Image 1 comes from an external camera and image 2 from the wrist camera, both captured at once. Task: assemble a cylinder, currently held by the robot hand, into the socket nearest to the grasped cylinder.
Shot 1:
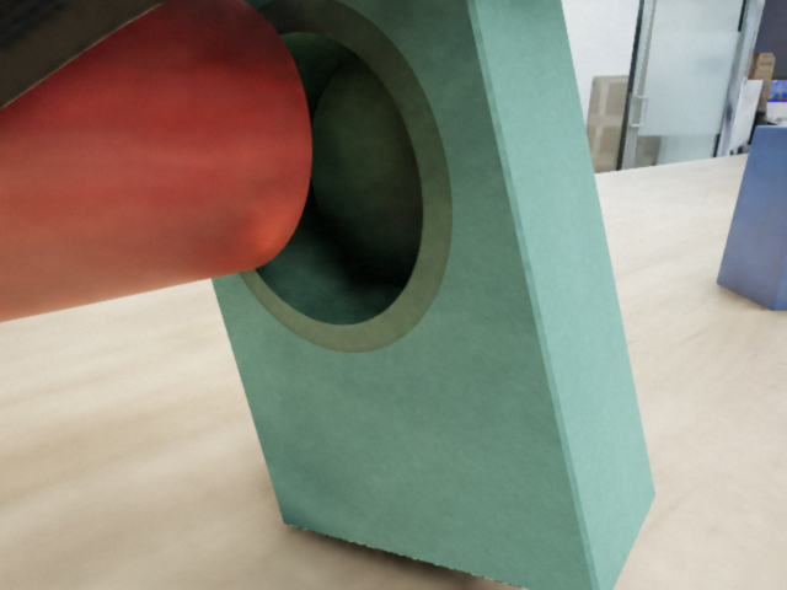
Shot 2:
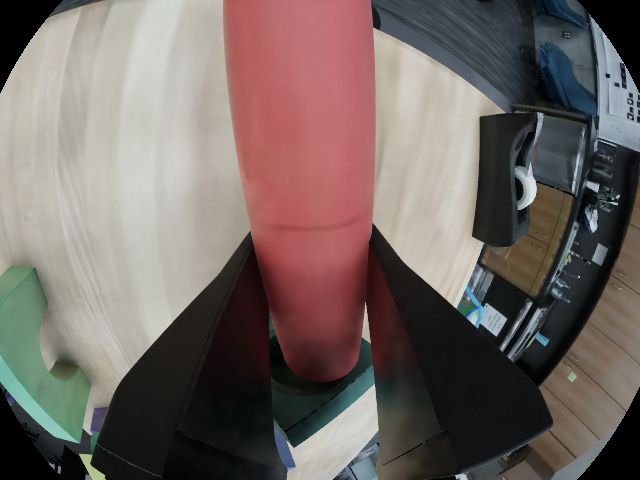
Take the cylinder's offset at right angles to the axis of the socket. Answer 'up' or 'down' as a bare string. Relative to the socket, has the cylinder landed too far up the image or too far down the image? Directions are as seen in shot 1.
up
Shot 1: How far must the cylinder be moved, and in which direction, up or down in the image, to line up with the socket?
8 mm down
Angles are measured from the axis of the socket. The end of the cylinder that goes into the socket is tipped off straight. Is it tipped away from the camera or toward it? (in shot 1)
away
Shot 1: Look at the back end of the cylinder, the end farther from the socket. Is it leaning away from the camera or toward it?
Toward it
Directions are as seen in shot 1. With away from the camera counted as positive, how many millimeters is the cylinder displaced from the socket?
8 mm
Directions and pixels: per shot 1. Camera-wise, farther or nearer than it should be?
Farther
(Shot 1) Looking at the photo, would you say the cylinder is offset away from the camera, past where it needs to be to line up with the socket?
Yes
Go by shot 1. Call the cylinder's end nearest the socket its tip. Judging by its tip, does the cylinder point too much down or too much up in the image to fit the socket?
down
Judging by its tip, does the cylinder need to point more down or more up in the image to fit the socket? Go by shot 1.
up
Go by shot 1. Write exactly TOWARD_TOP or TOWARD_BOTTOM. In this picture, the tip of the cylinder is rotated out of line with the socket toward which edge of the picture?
TOWARD_BOTTOM
